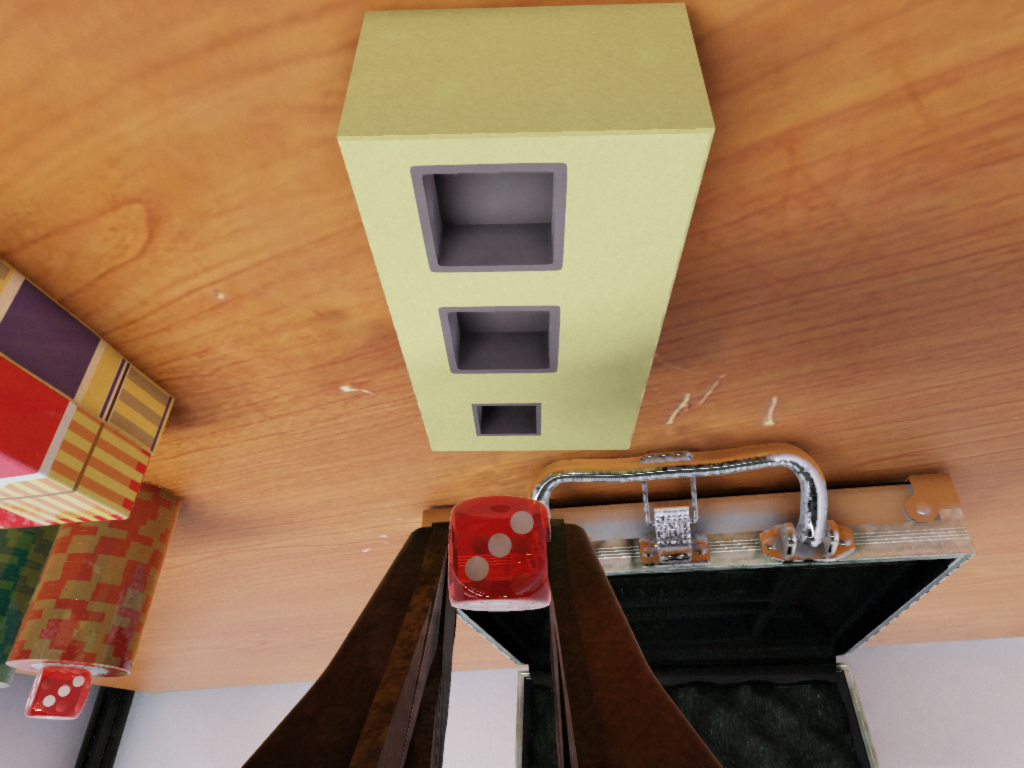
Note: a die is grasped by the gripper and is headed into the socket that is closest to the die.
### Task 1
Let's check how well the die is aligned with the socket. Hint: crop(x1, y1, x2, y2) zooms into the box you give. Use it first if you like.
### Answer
crop(250, 210, 680, 640)
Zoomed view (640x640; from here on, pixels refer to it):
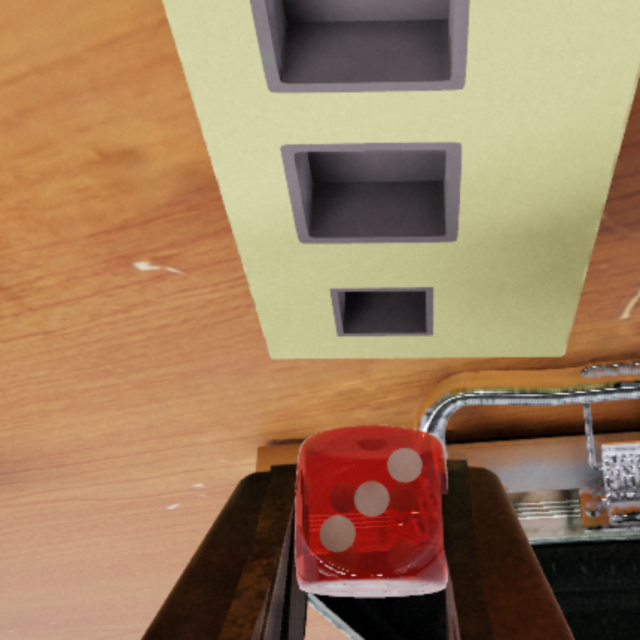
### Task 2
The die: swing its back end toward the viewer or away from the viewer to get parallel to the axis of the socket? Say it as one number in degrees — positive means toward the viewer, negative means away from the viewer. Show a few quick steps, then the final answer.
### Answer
If it were straight, the die would be seen about 69° from end-on
It's seen about 75° from end-on
Its back end leans 75 - 69 = 6° away from the viewer, so its leading end points toward the viewer
Answer: +6
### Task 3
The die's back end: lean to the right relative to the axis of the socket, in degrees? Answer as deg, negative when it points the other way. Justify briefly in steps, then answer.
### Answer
Leading end at (372, 442)
10 mm back along its center line: (372, 533)
If it were straight, that would be at (371, 530)
The difference has a component of 1.8 px to the right
At about 9.25 px/mm, that's 1.8 / 9.25 = 0.2 mm
Its back end leans asin(0.2 / 10) = 1° that way, so its leading end points to the left
Answer: +1
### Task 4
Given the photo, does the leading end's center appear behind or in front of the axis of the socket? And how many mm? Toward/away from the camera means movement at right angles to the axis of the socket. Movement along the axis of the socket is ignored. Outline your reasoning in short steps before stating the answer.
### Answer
Leading end at (372, 442), socket at (374, 196)
Gap along the axis ≈ 32.8 mm
Pushed straight in, it lands at (376, 205)
Its miss has a component of 8.5 px away from the viewer
Scale that way ≈ 4.46 px/mm
Offset = 8.5 / 4.46 = 1.9 mm
Answer: behind, 1.9 mm
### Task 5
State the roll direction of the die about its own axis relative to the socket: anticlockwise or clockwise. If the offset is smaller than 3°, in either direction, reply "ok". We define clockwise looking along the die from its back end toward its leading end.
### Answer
ok
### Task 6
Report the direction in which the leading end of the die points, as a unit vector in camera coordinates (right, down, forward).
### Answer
[-0.01, -0.90, 0.43]
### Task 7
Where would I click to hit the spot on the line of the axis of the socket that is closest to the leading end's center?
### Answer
(369, 436)
